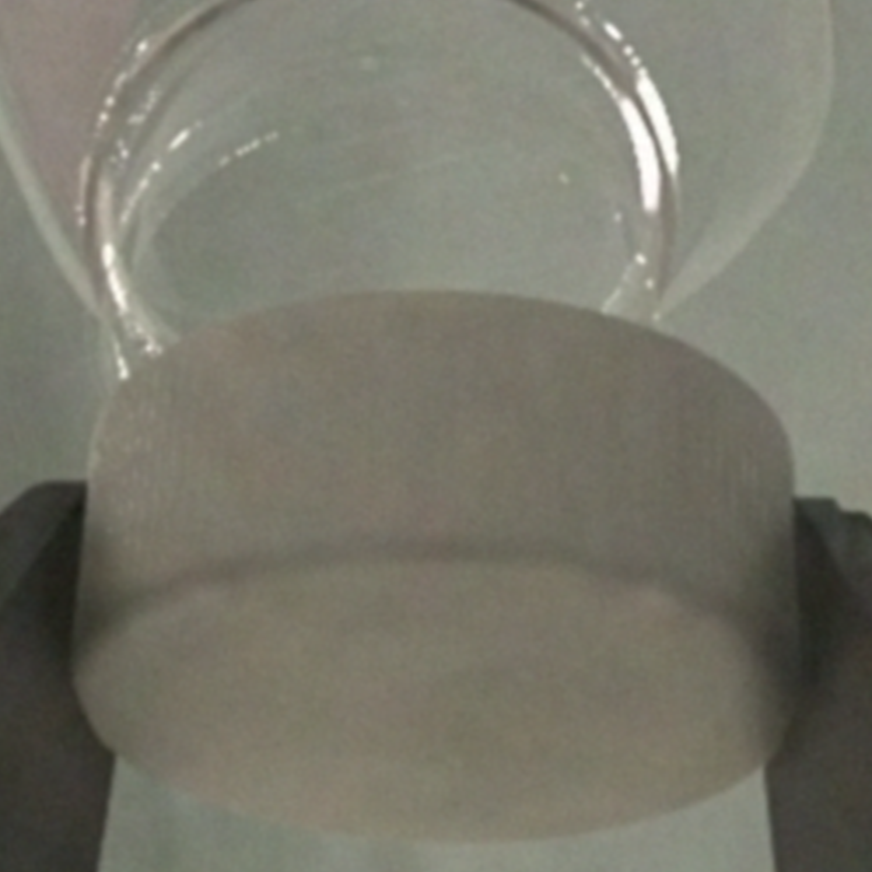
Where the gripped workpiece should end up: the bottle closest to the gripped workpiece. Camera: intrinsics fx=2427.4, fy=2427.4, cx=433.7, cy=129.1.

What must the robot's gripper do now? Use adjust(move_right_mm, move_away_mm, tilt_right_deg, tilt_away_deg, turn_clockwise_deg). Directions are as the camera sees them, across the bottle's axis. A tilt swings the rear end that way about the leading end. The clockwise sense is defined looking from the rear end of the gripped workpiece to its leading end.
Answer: adjust(-3.7, -0.4, 4, -26, 0)

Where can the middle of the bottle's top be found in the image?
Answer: [381, 350]

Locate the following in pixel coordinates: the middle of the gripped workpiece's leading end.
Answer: [442, 475]

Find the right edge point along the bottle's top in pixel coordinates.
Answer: [664, 341]

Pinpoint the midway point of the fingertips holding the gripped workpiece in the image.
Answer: [438, 488]

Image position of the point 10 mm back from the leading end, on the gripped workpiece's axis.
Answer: [437, 626]

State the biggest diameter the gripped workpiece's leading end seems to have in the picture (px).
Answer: 702

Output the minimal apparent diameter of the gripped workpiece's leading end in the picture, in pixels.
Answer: 336

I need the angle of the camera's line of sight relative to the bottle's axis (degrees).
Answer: 33

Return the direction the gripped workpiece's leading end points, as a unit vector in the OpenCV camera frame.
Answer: [0.03, -0.81, 0.59]

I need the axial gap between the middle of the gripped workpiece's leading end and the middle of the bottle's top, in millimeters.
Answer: 13.7

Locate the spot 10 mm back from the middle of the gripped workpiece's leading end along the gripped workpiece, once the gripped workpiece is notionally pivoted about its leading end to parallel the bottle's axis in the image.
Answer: [447, 577]

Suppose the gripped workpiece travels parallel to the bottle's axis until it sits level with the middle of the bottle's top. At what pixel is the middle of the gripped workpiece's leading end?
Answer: [436, 353]
